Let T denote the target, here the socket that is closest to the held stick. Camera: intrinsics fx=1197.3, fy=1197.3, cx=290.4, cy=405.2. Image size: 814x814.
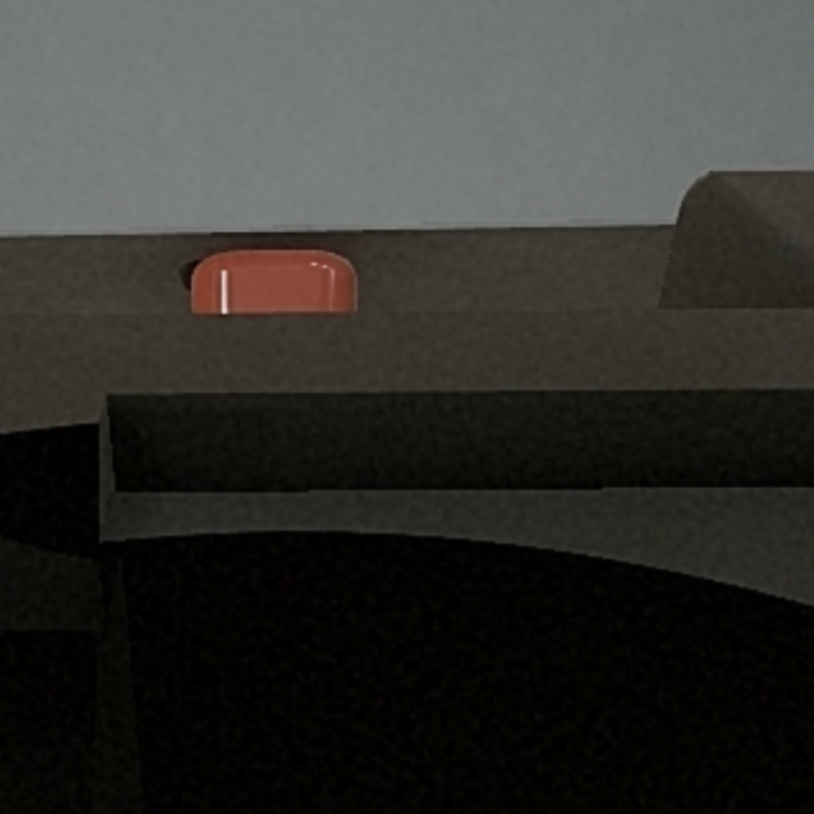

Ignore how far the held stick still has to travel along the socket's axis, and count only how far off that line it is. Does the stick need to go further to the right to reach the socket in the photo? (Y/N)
N

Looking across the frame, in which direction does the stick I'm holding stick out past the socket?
To the right.

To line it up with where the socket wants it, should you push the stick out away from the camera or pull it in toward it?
Push out

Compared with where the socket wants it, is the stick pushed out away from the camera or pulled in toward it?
Pulled in

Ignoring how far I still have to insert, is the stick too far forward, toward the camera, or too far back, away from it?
It's too far forward.
